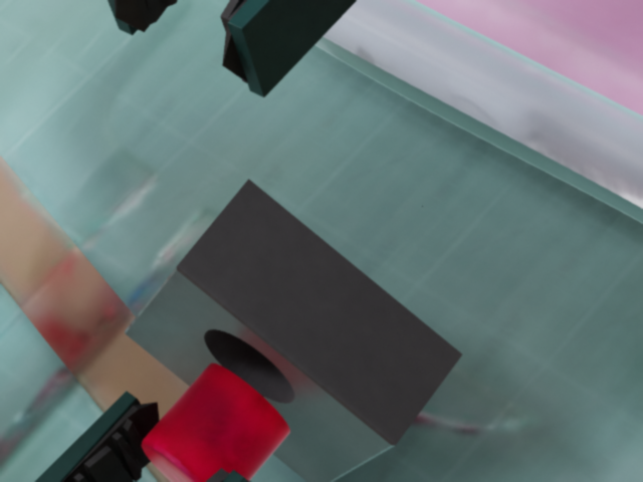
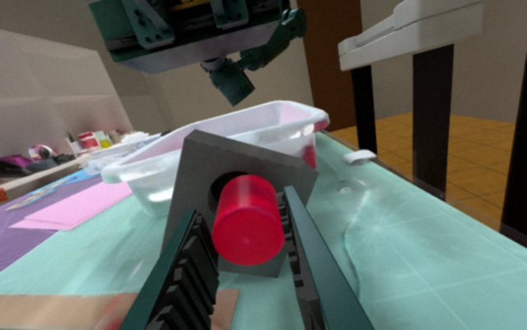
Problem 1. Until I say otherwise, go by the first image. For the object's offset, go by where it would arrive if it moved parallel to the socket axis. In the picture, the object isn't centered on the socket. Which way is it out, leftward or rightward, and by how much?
Rightward, 5.5 mm
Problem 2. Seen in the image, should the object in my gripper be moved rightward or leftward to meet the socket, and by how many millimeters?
Leftward, 5.5 mm
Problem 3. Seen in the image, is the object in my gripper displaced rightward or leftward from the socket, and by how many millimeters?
Rightward, 5.5 mm
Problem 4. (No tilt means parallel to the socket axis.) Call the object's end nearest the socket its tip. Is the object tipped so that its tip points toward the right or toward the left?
Its tip points toward the right.
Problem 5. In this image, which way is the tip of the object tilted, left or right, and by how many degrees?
Right, 3 degrees
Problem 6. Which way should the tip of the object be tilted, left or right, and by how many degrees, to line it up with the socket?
Left, 3 degrees
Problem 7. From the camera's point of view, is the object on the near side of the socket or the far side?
The near side.
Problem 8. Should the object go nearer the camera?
No
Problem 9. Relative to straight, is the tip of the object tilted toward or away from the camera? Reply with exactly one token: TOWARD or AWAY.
TOWARD
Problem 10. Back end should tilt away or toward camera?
toward
